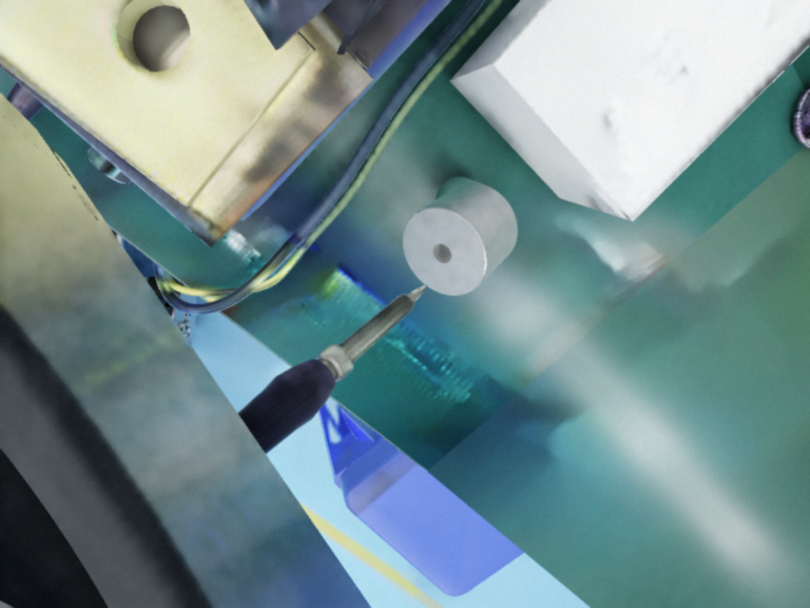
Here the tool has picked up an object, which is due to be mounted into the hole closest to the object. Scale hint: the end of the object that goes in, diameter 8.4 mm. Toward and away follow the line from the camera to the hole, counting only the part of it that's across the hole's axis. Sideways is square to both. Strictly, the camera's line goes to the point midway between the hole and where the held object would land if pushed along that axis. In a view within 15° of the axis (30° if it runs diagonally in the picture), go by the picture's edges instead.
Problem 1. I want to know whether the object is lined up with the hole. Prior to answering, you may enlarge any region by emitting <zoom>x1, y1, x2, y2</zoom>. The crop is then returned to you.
<zoom>370, 220, 490, 340</zoom>
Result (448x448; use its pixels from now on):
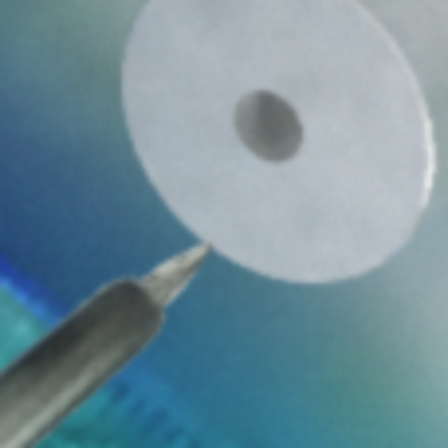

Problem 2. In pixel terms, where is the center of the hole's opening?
[268, 127]

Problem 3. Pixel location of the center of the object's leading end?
[209, 245]

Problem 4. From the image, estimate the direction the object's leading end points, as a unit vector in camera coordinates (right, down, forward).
[0.57, -0.48, 0.67]

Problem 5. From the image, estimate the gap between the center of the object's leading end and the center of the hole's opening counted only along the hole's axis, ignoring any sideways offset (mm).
20.3 mm

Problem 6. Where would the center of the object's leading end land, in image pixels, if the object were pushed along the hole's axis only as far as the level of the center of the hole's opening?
[290, 174]

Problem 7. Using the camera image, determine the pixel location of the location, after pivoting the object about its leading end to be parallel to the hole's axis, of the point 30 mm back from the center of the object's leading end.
[67, 367]
